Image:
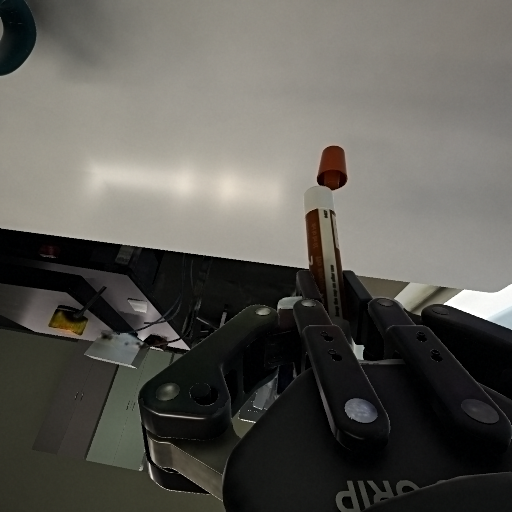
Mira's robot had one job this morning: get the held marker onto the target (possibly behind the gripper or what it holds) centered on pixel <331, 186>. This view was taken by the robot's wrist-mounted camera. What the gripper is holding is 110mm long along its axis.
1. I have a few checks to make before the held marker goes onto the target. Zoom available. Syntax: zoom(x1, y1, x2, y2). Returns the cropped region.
zoom(260, 150, 360, 250)
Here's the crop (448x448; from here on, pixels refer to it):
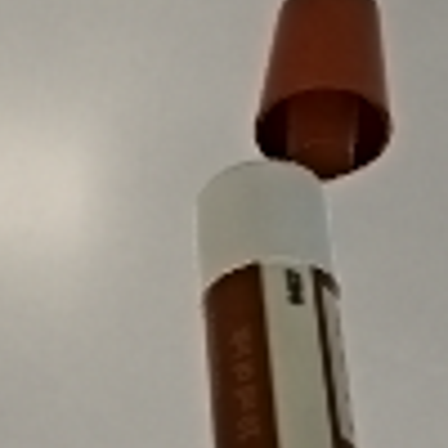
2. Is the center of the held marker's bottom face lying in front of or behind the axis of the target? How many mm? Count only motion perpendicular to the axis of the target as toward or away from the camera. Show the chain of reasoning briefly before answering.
Leading end at [258, 201], target at [320, 163]
Gap along the axis ≈ 10.0 mm
Pushed straight on, it lands at [263, 145]
Its miss has a component of 16.1 px toward the viewer
Scale that way ≈ 5.04 px/mm
Offset = 16.1 / 5.04 = 3.2 mm
=> 3.2 mm in front
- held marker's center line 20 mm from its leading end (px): [271, 322]
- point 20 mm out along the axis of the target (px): [314, 277]
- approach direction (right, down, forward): [0.16, -0.86, 0.48]
